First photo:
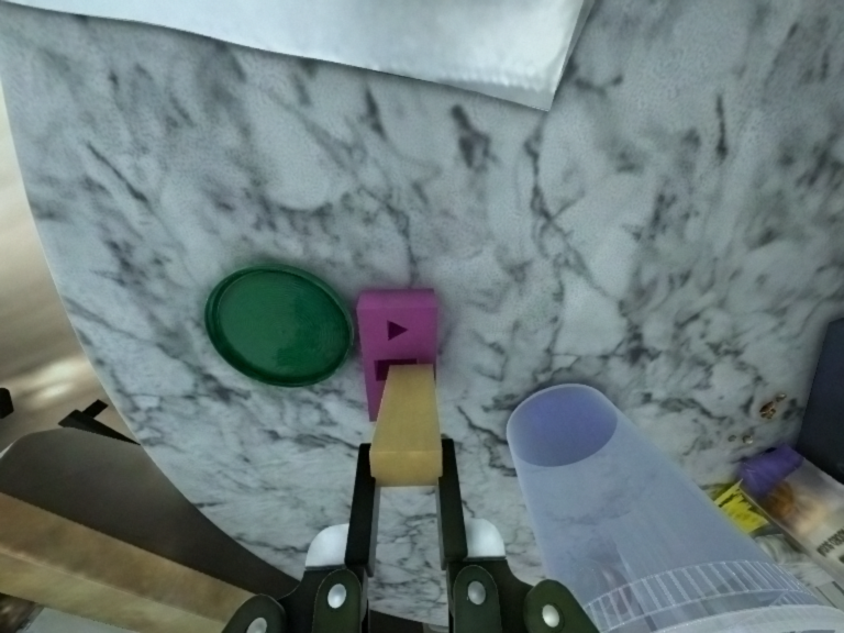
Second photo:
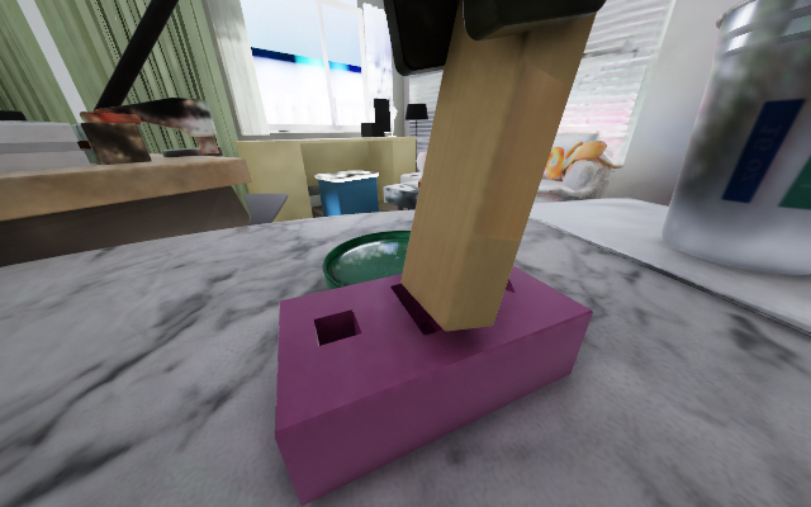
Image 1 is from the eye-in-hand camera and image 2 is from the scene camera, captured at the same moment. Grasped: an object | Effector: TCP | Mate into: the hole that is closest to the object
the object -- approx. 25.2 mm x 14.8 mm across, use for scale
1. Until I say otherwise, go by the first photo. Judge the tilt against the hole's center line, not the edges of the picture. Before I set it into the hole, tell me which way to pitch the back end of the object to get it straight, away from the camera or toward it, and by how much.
Away from the camera by 14°

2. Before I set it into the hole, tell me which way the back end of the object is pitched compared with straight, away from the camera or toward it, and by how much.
Toward the camera by 14°

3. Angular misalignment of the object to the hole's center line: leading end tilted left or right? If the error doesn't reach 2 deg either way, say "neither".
right

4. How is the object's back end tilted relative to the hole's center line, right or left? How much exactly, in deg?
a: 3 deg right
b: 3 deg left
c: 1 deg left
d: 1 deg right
b

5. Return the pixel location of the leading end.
(411, 375)

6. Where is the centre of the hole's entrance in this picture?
(396, 369)

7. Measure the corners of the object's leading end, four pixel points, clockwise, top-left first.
(389, 364), (432, 363), (433, 386), (391, 387)

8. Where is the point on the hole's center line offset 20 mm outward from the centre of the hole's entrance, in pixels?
(396, 393)

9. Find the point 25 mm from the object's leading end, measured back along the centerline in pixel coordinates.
(410, 397)

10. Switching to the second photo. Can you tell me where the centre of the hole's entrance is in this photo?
(427, 301)

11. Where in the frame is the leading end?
(441, 302)

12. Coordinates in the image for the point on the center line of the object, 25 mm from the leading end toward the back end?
(465, 212)

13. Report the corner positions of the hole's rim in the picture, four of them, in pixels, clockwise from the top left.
(389, 286), (430, 276), (474, 319), (424, 335)

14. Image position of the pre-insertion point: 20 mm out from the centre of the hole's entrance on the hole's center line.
(429, 242)

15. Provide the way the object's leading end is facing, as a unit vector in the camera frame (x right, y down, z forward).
[-0.19, 0.94, 0.28]

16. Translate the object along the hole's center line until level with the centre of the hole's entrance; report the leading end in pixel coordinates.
(441, 318)

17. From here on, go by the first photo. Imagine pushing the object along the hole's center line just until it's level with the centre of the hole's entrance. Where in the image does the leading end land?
(411, 369)

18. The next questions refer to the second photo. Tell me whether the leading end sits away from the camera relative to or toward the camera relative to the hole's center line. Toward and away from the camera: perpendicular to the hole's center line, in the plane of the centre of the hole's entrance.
toward

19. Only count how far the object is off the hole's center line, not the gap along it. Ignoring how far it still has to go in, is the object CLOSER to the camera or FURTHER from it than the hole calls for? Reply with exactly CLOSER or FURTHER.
CLOSER
